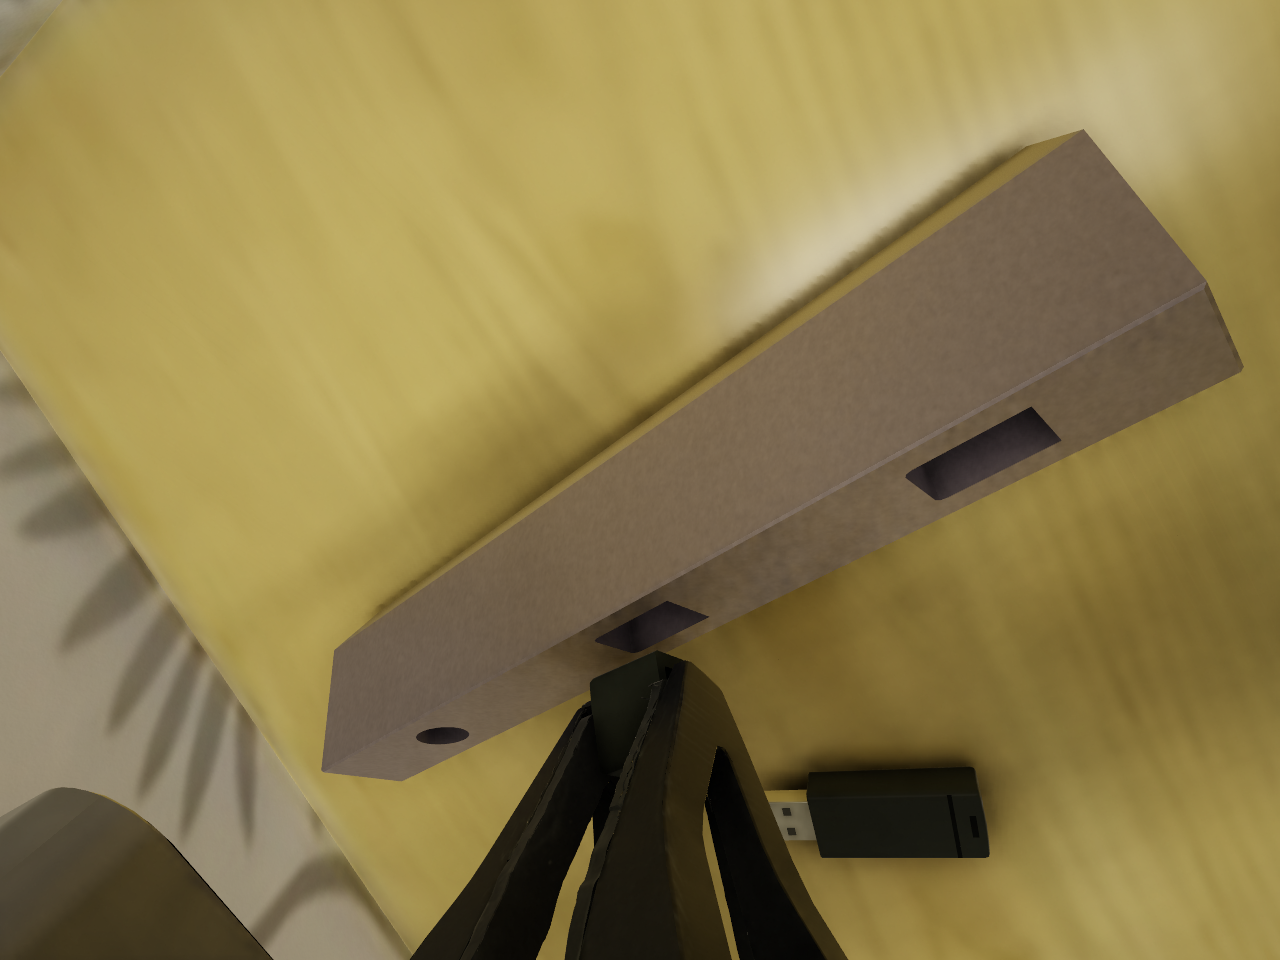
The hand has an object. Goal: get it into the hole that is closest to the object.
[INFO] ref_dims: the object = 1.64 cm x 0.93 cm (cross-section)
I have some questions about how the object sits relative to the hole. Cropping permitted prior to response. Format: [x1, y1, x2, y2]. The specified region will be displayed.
[530, 560, 750, 780]
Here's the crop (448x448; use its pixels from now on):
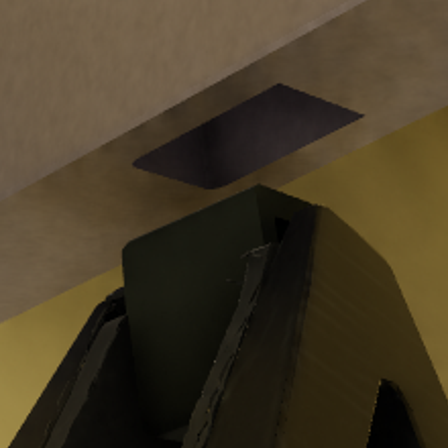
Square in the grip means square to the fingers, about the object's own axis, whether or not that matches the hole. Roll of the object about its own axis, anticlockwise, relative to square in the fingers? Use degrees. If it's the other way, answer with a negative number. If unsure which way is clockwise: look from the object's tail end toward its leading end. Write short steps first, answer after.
Across its leading end, its midline runs from [148, 252] to [284, 193]
Square in the fingers, that would run from [146, 252] to [286, 193]
So it's rolled about 1° anticlockwise
Answer: +1
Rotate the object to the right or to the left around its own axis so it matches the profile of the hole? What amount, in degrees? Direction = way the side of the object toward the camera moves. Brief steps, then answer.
Across its leading end, its midline runs from [148, 252] to [284, 193]
Matched to the hole, that would run from [153, 254] to [279, 191]
So it's rolled about 5° to the right
Answer: left, 5 degrees
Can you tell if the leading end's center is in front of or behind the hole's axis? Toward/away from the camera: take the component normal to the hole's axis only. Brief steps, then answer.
Leading end at [214, 223], hole at [244, 140]
Gap along the axis ≈ 3.3 mm
Pushed straight in, it lands at [210, 189]
Its miss has a component of 44.2 px away from the viewer
Scale that way ≈ 4.52 px/mm
Offset = 44.2 / 4.52 = 9.8 mm
Answer: behind
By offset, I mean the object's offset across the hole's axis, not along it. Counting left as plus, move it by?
-3.6 mm
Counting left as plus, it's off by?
3.6 mm
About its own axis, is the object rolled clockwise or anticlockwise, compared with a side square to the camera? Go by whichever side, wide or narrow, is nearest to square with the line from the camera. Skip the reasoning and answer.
anticlockwise
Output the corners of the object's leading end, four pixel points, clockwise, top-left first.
[115, 243], [253, 181], [314, 204], [179, 262]
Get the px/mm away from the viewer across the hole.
4.8
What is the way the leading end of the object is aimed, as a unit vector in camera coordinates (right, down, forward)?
[-0.15, -0.81, 0.56]
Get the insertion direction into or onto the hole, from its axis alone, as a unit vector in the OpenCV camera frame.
[-0.12, -0.81, 0.57]
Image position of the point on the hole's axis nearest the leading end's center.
[249, 175]
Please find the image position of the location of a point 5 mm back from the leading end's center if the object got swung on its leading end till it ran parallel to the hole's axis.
[221, 276]
